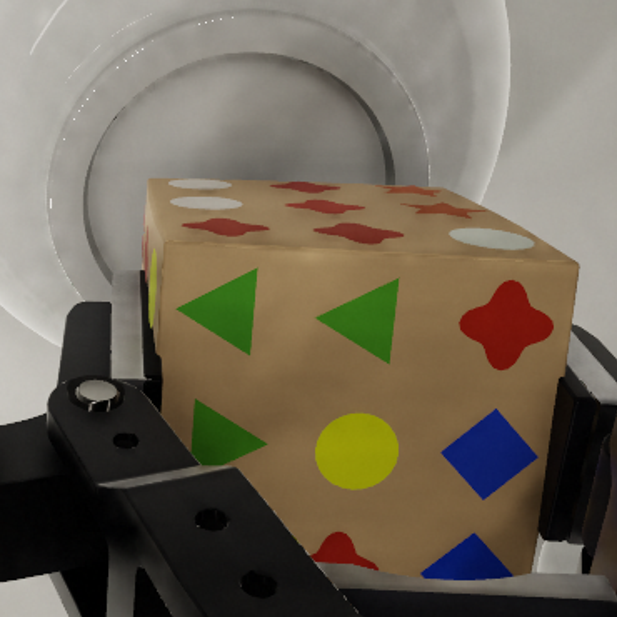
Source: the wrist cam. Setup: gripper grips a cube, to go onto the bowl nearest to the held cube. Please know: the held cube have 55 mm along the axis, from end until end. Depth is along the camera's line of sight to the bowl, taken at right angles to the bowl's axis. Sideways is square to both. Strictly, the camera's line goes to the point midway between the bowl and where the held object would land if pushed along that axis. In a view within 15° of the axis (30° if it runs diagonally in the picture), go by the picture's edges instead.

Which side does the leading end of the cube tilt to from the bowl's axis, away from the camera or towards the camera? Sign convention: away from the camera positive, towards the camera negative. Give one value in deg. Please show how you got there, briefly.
If it were straight, the cube would be seen about 34° from end-on
It's seen about 20° from end-on
Its tail end leans 34 - 20 = 14° towards the camera, so its leading end points away from the camera
Answer: +14
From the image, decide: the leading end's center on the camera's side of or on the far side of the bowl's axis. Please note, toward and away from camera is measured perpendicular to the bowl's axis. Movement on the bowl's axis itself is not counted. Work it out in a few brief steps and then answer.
Leading end at [284, 323], bowl at [236, 198]
Gap along the axis ≈ 20.3 mm
Pushed straight on, it lands at [265, 271]
Its miss has a component of 78.4 px away from the camera
Scale that way ≈ 4.43 px/mm
Offset = 78.4 / 4.43 = 17.7 mm
Answer: Far side
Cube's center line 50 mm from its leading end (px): [344, 435]
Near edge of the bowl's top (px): [186, 61]
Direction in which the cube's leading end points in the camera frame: [0.02, -0.24, 0.97]
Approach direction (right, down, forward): [-0.02, -0.46, 0.89]
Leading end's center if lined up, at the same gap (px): [253, 245]
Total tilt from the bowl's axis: 14°
